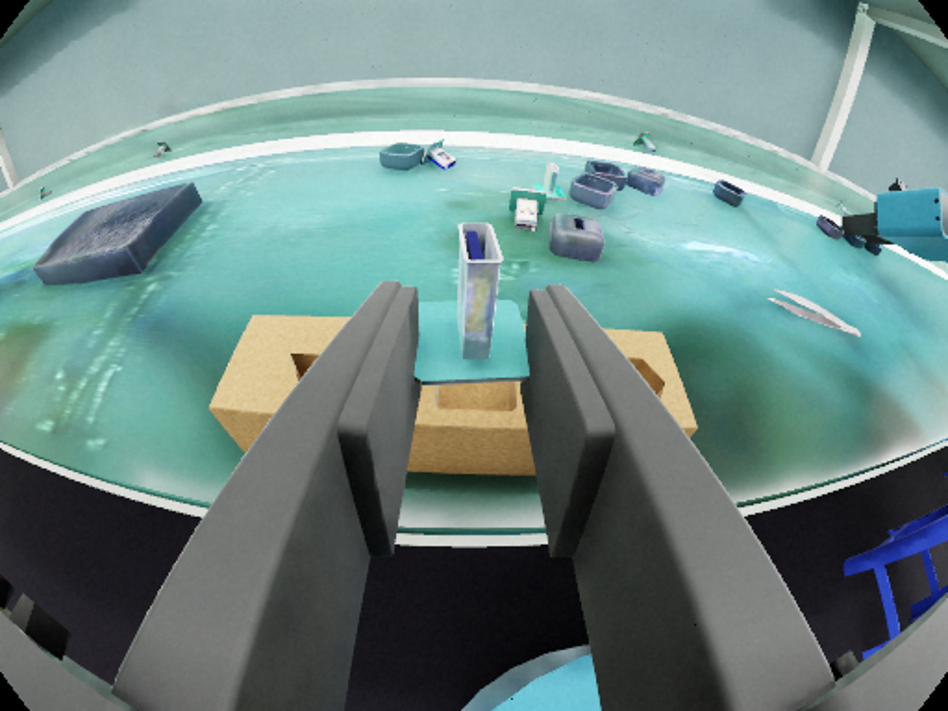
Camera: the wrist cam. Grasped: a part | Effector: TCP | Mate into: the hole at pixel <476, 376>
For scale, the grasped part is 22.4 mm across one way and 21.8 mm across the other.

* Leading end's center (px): (470, 344)
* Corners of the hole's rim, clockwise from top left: (439, 345), (512, 348), (517, 411), (434, 408)
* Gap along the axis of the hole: 34 mm
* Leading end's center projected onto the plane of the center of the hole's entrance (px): (464, 432)
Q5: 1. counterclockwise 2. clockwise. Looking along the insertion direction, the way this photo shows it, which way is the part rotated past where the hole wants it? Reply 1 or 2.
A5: 1
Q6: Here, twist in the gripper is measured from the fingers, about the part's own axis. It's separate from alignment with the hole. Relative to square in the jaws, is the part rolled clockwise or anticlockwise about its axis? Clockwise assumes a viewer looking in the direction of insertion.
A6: Anticlockwise
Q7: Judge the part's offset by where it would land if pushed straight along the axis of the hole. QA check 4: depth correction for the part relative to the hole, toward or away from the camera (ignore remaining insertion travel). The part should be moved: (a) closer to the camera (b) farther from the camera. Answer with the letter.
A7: b
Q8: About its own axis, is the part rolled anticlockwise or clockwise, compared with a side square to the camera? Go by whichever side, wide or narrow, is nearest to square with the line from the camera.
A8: Anticlockwise
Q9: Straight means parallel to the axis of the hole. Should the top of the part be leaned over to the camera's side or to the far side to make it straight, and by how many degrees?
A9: To the camera's side, 4 degrees.
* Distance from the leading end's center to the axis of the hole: 19 mm
